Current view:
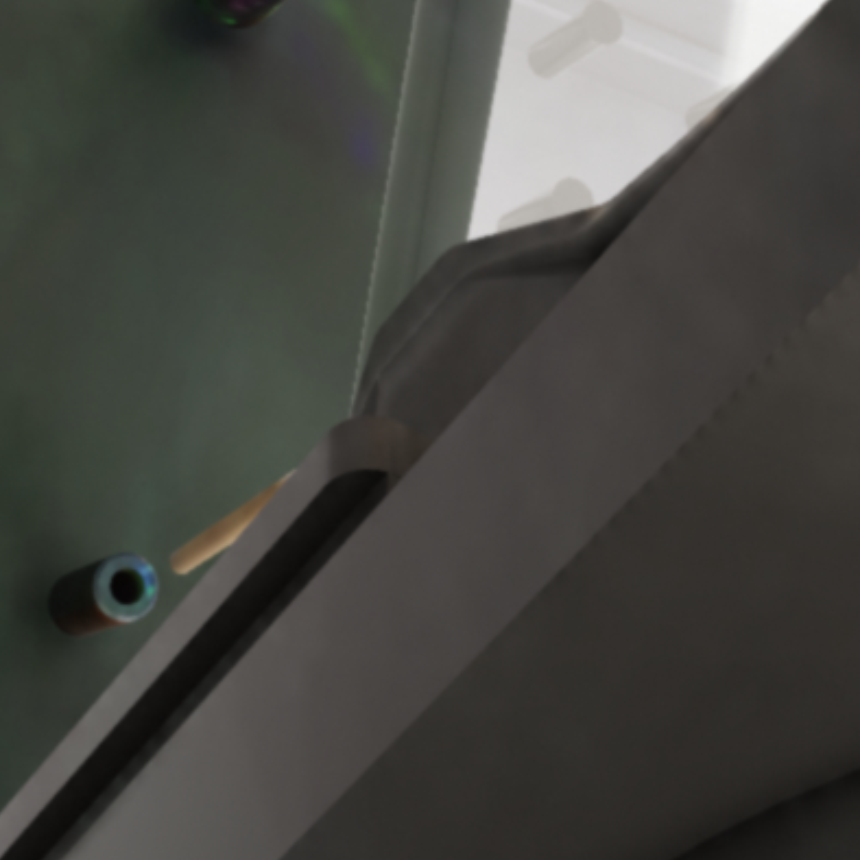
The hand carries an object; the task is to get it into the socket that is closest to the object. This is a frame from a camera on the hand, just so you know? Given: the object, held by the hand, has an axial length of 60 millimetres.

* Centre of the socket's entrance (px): (127, 586)
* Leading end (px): (179, 562)
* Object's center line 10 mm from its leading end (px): (227, 530)
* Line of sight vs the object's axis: 31 degrees
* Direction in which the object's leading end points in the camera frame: [-0.53, 0.45, 0.71]
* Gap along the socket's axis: 0.0025 m
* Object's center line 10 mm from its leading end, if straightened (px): (217, 548)
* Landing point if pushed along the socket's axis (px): (170, 566)
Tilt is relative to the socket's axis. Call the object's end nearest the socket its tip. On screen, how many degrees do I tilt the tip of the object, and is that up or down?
7°, up
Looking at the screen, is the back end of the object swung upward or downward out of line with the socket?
upward
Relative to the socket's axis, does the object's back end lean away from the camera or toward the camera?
Away
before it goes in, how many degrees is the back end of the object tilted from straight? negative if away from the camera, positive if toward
-9°
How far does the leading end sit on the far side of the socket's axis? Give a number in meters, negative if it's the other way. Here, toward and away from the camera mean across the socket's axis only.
+0.0046
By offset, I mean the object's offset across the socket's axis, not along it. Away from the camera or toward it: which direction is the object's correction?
Toward the camera.
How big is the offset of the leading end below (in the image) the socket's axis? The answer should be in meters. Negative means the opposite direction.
-0.0004
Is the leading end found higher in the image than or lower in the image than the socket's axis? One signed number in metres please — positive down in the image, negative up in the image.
-0.0004
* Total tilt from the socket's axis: 12 degrees
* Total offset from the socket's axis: 0.0047 m
